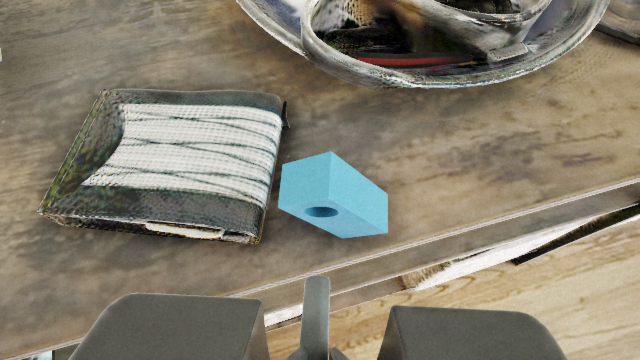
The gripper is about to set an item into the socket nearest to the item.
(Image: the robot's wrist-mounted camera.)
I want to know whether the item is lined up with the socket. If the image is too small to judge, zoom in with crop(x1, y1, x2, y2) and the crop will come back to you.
crop(220, 110, 470, 360)
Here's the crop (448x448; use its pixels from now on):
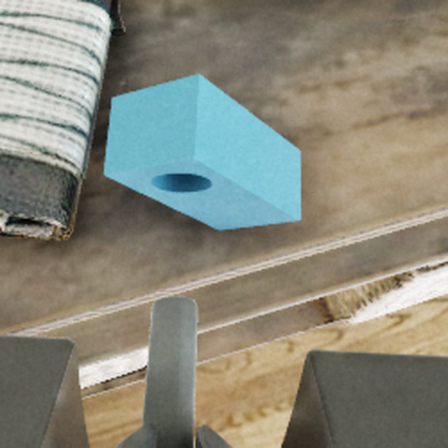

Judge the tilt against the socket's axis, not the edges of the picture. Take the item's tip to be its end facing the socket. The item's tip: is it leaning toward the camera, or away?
away

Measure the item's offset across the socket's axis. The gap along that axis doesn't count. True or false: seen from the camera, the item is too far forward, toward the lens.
False

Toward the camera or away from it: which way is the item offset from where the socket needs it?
Away

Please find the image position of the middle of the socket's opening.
(181, 183)

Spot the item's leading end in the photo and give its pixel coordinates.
(175, 300)

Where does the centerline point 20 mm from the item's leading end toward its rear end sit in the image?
(170, 384)

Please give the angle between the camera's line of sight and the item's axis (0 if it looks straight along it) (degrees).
70.7

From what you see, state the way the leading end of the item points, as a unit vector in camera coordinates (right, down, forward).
[0.05, -0.83, 0.55]

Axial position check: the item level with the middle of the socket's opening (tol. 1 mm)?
No

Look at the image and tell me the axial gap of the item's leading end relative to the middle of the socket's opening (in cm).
2.8

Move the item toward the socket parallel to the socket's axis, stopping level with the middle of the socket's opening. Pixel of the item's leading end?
(182, 191)
